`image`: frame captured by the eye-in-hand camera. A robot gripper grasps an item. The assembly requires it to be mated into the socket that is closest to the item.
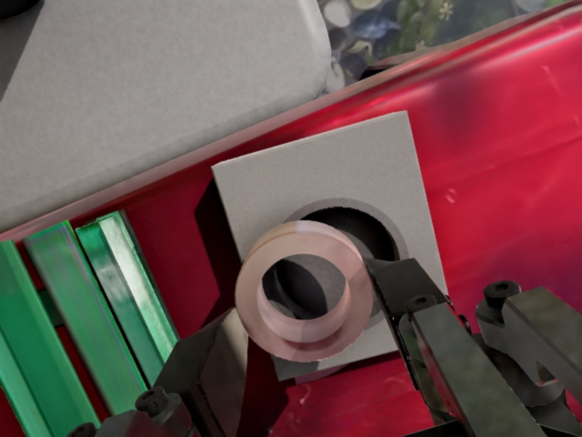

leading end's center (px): [303, 280]
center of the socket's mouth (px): [337, 269]
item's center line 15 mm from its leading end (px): [303, 297]
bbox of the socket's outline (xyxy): [274, 207, 400, 328]
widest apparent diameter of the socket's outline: 127 px
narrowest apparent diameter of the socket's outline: 120 px
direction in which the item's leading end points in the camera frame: [0.03, -0.20, 0.98]
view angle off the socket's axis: 18.9 degrees
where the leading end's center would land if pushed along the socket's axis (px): [303, 271]
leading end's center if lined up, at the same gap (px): [340, 278]
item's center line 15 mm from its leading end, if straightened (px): [305, 297]

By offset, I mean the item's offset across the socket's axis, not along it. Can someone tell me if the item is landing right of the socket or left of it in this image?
It's landing left of it.

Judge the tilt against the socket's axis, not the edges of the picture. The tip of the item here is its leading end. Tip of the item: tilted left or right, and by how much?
Right by 2.0°

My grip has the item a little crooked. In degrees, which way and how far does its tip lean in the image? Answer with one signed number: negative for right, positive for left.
-2.0°
